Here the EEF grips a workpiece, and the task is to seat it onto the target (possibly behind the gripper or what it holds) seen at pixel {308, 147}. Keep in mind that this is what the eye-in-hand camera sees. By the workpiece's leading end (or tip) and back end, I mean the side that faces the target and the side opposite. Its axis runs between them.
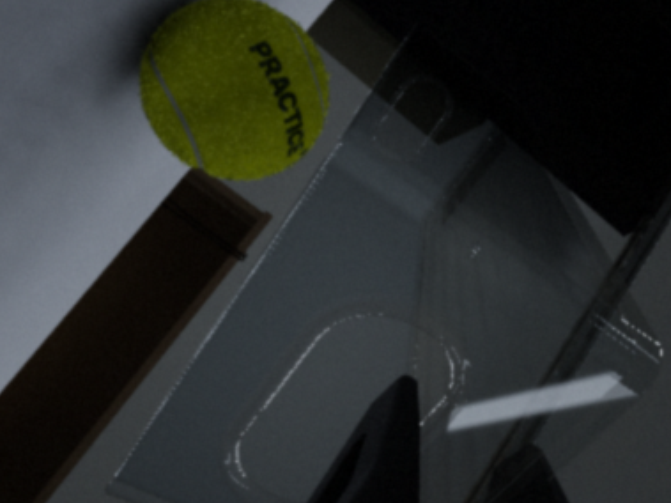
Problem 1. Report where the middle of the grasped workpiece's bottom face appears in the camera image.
(329, 151)
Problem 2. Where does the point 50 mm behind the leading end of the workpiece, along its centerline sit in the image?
(434, 222)
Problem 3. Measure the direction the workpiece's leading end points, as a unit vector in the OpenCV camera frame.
[-0.81, -0.55, -0.20]
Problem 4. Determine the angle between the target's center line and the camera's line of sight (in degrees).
89°
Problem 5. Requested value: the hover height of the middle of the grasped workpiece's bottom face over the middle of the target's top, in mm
7.3 mm
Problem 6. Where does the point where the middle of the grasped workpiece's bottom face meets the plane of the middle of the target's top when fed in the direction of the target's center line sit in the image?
(314, 139)
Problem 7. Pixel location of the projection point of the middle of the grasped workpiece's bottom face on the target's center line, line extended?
(323, 159)
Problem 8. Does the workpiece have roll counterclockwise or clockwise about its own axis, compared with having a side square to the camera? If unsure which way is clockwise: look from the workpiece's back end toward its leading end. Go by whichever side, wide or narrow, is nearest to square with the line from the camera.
counterclockwise
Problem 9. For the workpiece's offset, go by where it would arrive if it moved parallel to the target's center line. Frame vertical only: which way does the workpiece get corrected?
Toward the bottom
